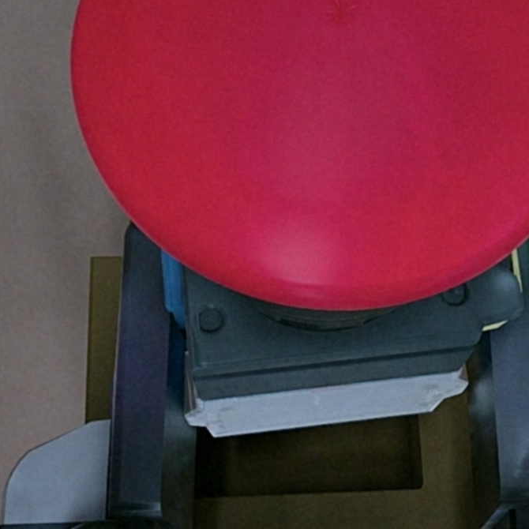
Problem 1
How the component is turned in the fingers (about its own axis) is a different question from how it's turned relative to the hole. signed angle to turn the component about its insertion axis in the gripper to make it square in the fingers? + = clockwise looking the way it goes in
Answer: +7°

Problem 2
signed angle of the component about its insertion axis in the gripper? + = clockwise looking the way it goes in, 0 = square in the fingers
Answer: -7°

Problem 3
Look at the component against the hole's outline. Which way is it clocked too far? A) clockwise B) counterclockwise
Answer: B

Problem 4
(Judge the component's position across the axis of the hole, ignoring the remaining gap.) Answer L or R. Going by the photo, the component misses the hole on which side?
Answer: R

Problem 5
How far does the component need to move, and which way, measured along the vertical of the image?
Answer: 6 mm toward the bottom

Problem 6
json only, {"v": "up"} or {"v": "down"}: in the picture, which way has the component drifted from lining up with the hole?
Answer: {"v": "up"}

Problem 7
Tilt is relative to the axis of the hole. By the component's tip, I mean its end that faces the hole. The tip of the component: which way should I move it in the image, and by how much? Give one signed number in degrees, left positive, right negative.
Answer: 2°

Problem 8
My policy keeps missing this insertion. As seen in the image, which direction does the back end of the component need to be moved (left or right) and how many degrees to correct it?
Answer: Right, 2 degrees
